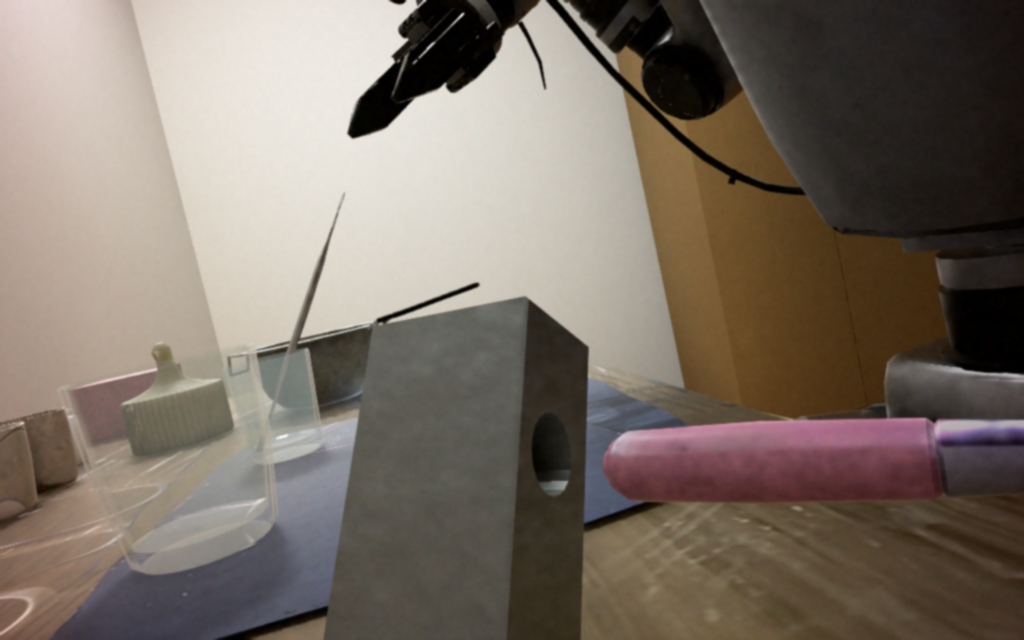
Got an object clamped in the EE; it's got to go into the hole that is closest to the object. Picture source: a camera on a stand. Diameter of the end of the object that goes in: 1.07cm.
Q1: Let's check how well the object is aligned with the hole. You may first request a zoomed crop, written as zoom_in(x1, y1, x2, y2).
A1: zoom_in(390, 130, 900, 640)
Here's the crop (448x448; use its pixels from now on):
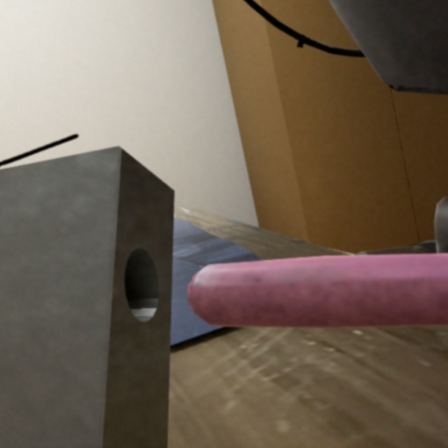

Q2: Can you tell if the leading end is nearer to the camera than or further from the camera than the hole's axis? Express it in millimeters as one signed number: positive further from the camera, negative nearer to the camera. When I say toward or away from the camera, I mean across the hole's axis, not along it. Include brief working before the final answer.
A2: Leading end at x=192, y=295, hole at x=142, y=284
Gap along the axis ≈ 13.1 mm
Pushed straight in, it lands at x=126, y=299
Its miss has a component of 16.8 px nearer to the camera
Scale that way ≈ 2.53 px/mm
Offset = 16.8 / 2.53 = 6.6 mm
Answer: -6.6

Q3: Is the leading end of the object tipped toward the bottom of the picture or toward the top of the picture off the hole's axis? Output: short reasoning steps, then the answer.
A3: Leading end at x=192, y=295
30 mm back along its center line: x=375, y=290
If it were straight, that would be at x=375, y=284
The difference has a component of 6.2 px toward the bottom of the picture
At about 6.79 px/mm, that's 6.2 / 6.79 = 0.9 mm
Its tail end leans asin(0.9 / 30) = 2° that way, so its leading end points toward the top of the picture
Answer: Up

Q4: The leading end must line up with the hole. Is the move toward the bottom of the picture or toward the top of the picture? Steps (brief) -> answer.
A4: Leading end at x=192, y=295, hole at x=142, y=284
Gap along the axis ≈ 13.1 mm
Pushed straight in, it lands at x=126, y=299
Its miss has a component of 13.7 px toward the bottom of the picture
Scale that way ≈ 5.38 px/mm
Offset = 13.7 / 5.38 = 2.5 mm
Answer: Up
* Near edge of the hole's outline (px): x=124, y=285
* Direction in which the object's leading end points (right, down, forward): [-0.86, 0.12, 0.50]
